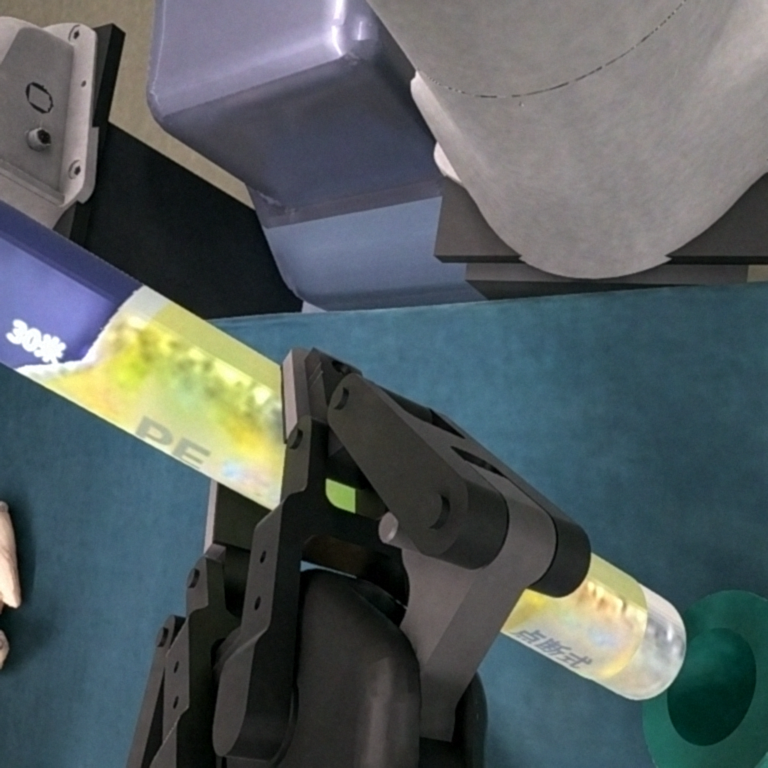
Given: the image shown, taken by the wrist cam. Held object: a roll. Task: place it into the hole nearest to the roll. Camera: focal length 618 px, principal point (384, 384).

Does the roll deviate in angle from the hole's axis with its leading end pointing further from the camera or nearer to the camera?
Further
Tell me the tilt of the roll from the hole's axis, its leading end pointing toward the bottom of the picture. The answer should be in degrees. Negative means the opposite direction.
0
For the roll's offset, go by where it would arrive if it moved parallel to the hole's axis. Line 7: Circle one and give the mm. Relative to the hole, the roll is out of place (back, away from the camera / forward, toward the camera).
Back, away from the camera, 15 mm
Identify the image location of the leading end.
(645, 648)
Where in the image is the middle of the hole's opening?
(708, 683)
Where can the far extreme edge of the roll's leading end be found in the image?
(613, 630)
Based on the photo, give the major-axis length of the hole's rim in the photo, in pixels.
121 px
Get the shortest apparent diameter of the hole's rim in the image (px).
85 px
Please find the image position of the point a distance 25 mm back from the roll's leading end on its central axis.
(591, 617)
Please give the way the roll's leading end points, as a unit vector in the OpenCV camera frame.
[0.83, 0.51, 0.23]
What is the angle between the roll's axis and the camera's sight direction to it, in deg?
47°
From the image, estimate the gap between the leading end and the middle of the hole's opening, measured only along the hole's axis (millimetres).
14 mm
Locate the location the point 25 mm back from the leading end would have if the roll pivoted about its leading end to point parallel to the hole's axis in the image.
(584, 613)
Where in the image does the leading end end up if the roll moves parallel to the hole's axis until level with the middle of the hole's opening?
(681, 668)
